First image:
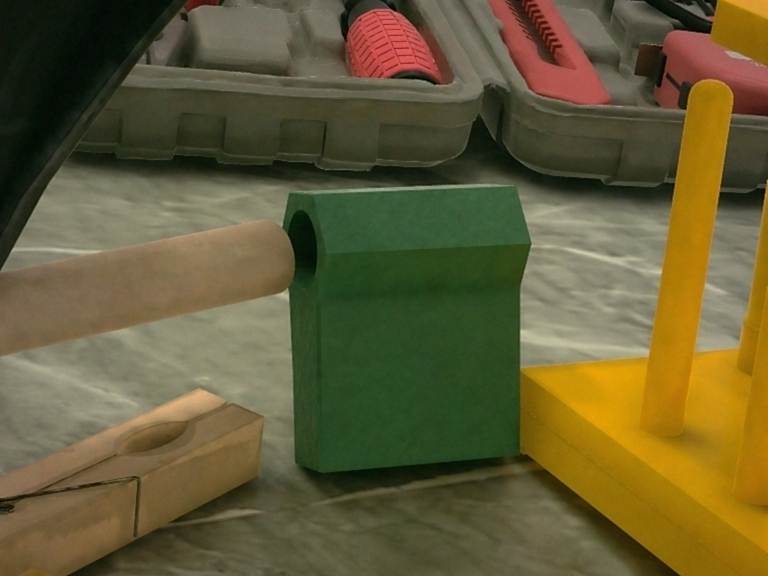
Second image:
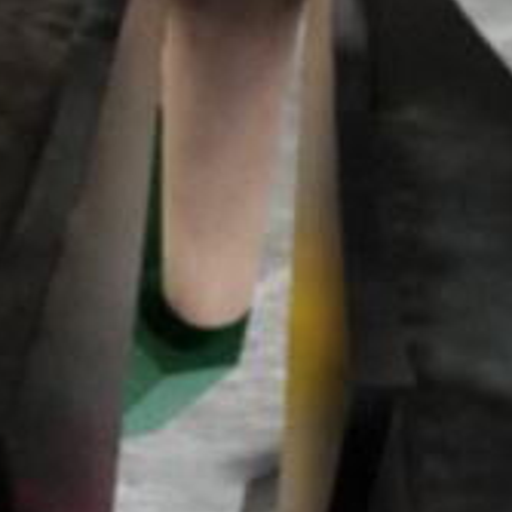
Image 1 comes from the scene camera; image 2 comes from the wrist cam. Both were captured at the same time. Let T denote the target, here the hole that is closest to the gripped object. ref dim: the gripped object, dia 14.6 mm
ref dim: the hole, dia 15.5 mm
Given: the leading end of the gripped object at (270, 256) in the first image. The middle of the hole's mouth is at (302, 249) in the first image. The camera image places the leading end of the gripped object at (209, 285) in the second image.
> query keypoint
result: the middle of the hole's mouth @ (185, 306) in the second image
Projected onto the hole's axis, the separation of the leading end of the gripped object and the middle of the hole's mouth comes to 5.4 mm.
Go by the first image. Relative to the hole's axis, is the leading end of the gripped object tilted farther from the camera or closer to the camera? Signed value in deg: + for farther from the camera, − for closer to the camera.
+17
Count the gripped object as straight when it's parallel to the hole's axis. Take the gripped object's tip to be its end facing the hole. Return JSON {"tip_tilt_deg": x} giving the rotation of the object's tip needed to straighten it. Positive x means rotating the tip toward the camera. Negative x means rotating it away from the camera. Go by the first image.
{"tip_tilt_deg": 17}
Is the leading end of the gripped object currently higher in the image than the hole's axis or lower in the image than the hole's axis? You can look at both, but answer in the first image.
lower
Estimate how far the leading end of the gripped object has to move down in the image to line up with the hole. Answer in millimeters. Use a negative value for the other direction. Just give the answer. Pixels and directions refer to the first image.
-1.0
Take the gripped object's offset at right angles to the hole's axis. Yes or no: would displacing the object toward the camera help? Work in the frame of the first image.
Yes
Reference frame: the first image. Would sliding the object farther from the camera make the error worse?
Yes
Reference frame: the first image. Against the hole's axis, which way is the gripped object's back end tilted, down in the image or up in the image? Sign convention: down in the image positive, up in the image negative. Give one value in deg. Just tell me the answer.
+7
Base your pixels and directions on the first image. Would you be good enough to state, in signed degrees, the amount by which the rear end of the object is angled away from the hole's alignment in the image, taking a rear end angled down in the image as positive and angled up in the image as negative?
+7°
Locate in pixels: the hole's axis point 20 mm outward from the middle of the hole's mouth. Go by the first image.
(204, 254)
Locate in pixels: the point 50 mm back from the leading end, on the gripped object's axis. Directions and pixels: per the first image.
(55, 302)
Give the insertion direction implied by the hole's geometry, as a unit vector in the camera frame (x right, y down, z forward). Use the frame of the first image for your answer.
[0.91, -0.05, 0.40]
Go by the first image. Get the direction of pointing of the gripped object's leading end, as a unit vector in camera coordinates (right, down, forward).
[0.74, -0.17, 0.64]
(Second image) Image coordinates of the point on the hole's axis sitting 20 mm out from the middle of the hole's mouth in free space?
(230, 258)
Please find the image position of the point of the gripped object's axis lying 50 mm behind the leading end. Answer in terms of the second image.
(224, 113)
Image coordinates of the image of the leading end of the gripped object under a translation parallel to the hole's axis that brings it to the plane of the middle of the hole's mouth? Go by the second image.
(197, 297)
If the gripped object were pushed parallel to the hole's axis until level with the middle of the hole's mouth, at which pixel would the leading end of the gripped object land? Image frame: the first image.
(297, 255)
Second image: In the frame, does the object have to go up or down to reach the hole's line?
It has to go down in the frame.
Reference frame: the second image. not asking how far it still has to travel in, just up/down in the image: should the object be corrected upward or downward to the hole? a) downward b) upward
a
